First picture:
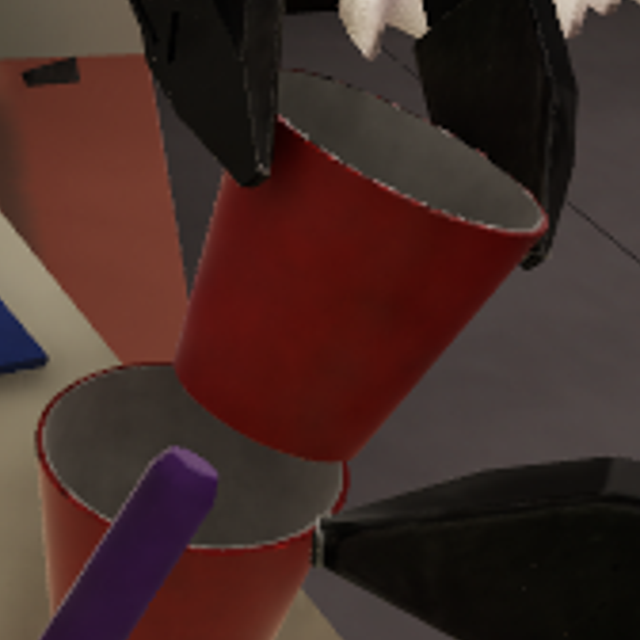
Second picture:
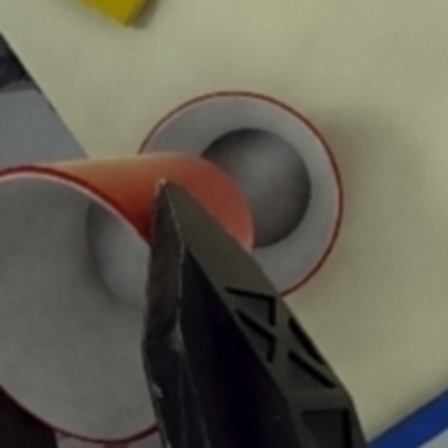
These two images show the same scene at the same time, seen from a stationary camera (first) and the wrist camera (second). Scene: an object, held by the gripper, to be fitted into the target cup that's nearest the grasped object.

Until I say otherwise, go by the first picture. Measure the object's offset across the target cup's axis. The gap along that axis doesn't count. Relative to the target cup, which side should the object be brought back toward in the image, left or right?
Left
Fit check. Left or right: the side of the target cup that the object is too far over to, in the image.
Right
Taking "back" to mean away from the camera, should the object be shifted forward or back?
forward
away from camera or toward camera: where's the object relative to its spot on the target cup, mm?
away from camera, 4.5 mm
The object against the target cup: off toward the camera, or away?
away
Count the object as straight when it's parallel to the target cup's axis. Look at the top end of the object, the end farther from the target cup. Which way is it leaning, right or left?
Right
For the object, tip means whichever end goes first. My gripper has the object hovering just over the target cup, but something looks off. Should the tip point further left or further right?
Further right.
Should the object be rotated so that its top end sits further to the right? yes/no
no
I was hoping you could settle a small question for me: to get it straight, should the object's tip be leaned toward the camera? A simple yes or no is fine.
No
